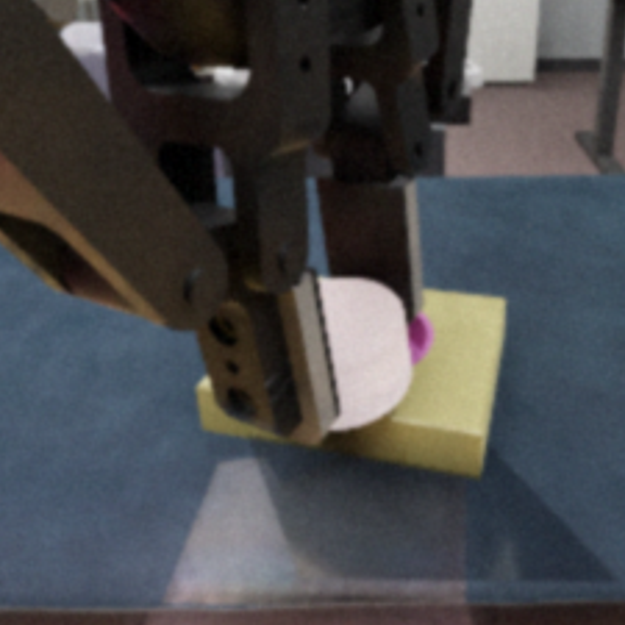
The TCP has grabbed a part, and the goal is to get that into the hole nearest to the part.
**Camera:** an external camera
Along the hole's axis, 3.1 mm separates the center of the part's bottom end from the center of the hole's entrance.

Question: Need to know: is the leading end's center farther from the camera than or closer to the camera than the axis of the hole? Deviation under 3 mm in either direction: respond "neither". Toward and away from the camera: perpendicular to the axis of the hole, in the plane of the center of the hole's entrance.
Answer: Closer
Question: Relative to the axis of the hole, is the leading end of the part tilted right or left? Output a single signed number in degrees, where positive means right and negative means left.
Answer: 5
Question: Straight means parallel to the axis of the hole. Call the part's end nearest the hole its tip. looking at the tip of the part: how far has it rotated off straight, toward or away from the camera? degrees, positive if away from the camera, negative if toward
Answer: +3°
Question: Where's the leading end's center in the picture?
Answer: (341, 376)
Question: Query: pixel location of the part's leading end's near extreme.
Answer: (343, 430)
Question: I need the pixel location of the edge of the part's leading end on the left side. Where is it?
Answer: (271, 386)
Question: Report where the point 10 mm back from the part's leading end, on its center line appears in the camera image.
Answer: (335, 341)
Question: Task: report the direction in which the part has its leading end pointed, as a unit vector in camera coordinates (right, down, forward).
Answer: [0.10, 0.89, 0.44]
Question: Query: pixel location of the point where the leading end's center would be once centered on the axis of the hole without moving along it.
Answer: (360, 323)
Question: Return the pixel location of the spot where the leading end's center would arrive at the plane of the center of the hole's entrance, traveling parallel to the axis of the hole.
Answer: (342, 388)
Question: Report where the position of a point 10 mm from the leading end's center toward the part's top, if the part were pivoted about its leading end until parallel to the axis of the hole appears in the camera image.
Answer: (339, 339)
